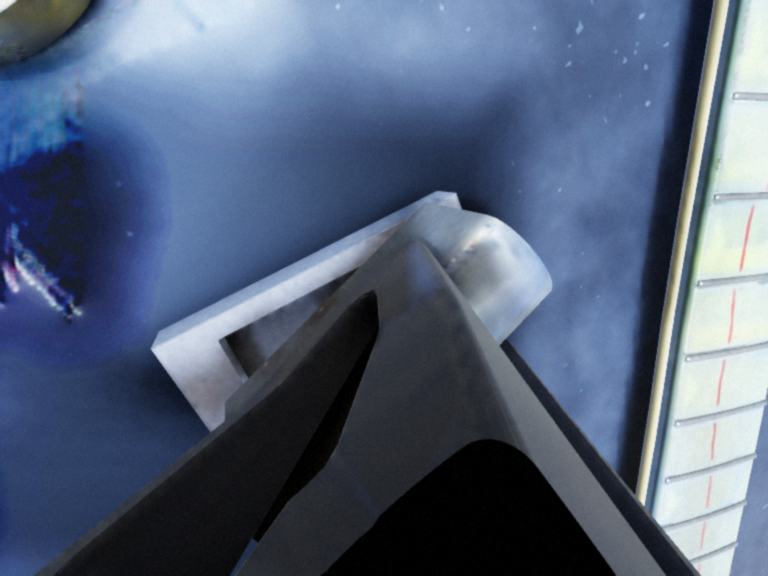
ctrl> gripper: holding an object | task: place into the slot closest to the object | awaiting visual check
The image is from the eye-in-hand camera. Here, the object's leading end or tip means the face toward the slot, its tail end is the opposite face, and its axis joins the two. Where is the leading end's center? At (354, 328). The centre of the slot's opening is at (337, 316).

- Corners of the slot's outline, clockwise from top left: (215, 341), (419, 235), (443, 295), (253, 400)
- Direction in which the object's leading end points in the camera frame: [-0.31, -0.26, 0.92]
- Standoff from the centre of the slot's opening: 26.4 mm
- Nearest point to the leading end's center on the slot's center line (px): (361, 350)
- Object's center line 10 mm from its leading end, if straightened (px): (365, 344)
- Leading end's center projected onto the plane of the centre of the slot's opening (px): (331, 298)
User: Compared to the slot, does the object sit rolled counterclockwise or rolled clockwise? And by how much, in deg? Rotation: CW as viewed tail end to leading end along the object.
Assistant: 18° counterclockwise
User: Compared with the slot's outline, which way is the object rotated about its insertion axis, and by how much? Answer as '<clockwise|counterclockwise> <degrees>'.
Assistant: counterclockwise 18
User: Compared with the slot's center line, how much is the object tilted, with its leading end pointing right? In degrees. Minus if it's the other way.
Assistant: 0
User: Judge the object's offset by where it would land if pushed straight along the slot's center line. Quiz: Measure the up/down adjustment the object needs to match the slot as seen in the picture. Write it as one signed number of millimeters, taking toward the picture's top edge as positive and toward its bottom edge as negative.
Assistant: -5.7 mm
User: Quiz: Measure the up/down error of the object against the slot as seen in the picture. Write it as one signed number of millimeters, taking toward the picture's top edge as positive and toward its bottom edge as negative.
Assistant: +5.7 mm
